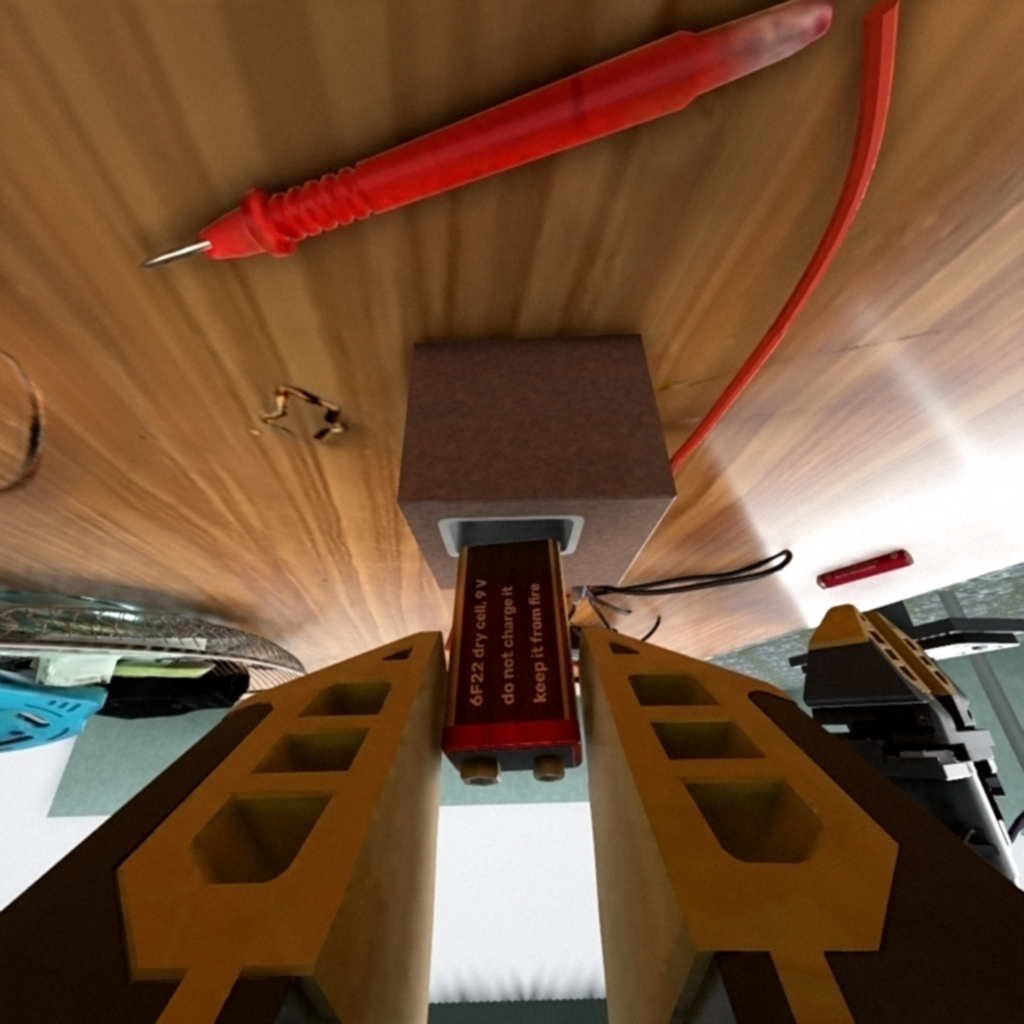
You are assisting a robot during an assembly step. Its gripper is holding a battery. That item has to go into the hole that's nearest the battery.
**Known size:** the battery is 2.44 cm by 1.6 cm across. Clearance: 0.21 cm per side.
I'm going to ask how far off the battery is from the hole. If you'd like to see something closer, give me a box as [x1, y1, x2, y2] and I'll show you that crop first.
[300, 430, 690, 820]
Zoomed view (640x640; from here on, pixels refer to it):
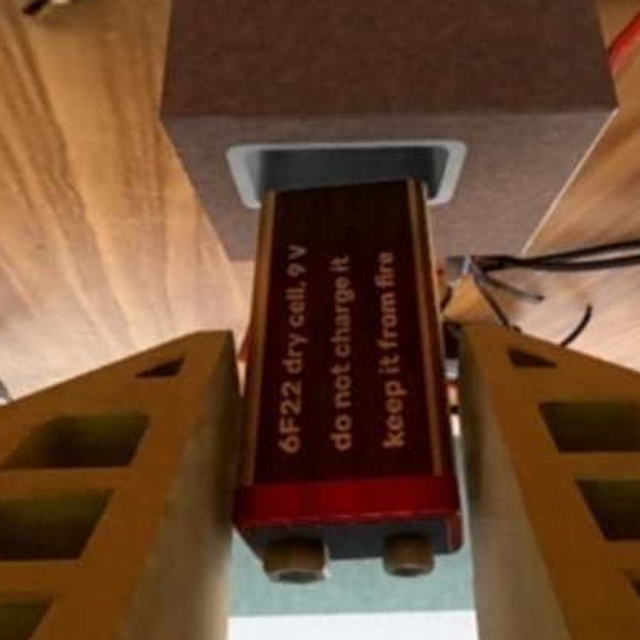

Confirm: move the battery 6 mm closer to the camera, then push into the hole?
Not yet. Swing the battery's rear end 17° farther from the camera, pivoting on its leading end. Twist it 7° clockwise, as seen from its rear end. Then make that move, and slide it straight in.

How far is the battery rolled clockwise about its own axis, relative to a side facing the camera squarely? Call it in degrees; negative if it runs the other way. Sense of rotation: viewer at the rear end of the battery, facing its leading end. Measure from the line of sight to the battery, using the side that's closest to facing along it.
-7

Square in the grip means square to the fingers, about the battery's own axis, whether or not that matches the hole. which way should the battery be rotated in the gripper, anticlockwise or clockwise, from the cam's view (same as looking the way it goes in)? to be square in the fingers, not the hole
clockwise
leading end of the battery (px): (347, 214)
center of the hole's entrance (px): (347, 177)
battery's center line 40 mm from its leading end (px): (351, 490)
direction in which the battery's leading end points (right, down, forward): [-0.01, -0.72, 0.70]
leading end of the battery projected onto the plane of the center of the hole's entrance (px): (347, 194)
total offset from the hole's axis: 6 mm
